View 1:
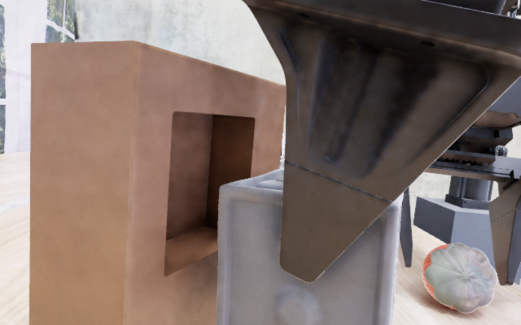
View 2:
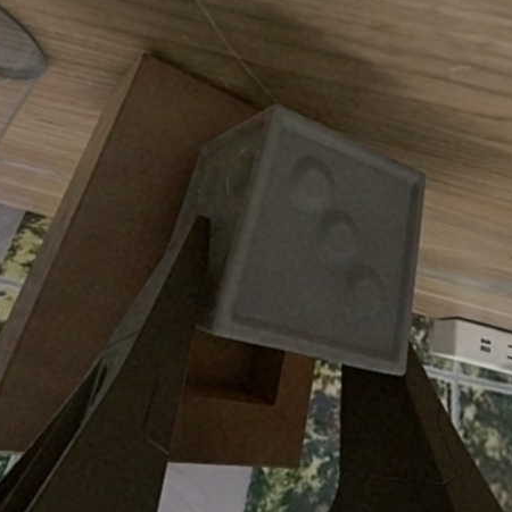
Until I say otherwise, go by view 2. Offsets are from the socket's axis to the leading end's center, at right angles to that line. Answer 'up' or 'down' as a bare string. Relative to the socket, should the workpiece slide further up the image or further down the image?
down
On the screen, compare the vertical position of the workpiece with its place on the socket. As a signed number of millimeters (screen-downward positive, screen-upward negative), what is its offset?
-23 mm
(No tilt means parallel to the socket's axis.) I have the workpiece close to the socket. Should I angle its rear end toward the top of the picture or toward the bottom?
Top
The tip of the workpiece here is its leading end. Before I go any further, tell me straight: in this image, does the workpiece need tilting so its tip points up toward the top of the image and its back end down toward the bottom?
No
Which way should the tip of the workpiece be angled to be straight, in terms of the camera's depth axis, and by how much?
Toward the camera, 5°
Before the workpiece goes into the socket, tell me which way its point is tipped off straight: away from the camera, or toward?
Away
